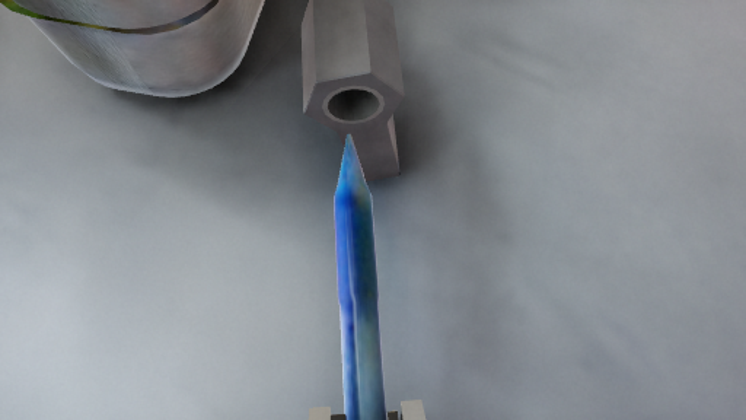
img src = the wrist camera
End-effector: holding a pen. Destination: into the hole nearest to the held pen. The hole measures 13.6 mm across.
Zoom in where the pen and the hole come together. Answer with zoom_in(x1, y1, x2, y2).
zoom_in(240, 0, 460, 220)
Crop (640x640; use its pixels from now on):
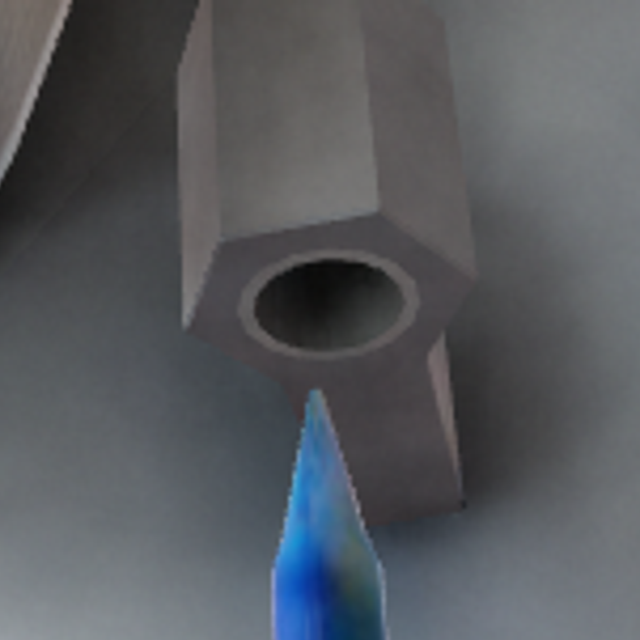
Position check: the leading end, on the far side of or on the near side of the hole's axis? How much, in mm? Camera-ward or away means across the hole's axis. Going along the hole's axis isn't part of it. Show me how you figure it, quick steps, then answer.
Leading end at x=315, y=392, hole at x=329, y=307
Gap along the axis ≈ 7.5 mm
Pushed straight in, it lands at x=311, y=324
Its miss has a component of 15.7 px to the far side
Scale that way ≈ 6.5 px/mm
Offset = 15.7 / 6.5 = 2.4 mm
Final answer: 2.4 mm to the far side
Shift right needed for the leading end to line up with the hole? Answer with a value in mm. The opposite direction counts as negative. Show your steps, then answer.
Leading end at x=315, y=392, hole at x=329, y=307
Gap along the axis ≈ 7.5 mm
Pushed straight in, it lands at x=311, y=324
Its miss has a component of 19.5 px left
Scale that way ≈ 10.87 px/mm
Offset = 19.5 / 10.87 = 1.8 mm
Final answer: +1.8
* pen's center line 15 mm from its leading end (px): x=325, y=539
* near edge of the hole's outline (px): x=326, y=259
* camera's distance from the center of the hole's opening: 14.2 cm
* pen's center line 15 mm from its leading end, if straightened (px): x=326, y=538
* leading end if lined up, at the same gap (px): x=334, y=375
